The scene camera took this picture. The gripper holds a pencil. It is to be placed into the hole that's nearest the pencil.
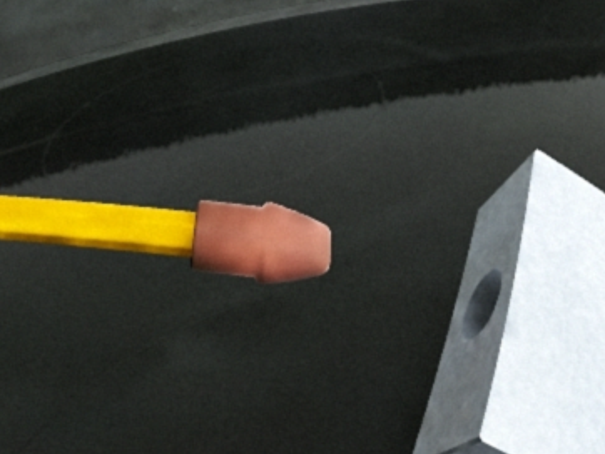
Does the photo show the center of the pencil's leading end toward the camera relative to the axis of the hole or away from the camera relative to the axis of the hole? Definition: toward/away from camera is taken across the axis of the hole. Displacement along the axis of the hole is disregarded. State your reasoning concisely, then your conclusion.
Leading end at (328,250), hole at (481,304)
Gap along the axis ≈ 29.4 mm
Pushed straight in, it lands at (476,328)
Its miss has a component of 7.1 px toward the camera
Scale that way ≈ 1.96 px/mm
Offset = 7.1 / 1.96 = 3.6 mm
So: Toward

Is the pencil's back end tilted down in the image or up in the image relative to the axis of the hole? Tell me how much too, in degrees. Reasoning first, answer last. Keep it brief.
Leading end at (328,250)
50 mm back along its center line: (33,220)
If it were straight, that would be at (64,126)
The difference has a component of 96.4 px down in the image
At about 5.83 px/mm, that's 96.4 / 5.83 = 16.5 mm
Its back end leans asin(16.5 / 50) = 19° that way, so its leading end points up in the image
So: Down, 19°
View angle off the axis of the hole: 70°
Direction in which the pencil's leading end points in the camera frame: [0.99, 0.11, 0.02]
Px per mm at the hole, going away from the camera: 1.9
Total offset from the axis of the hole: 5.6 mm
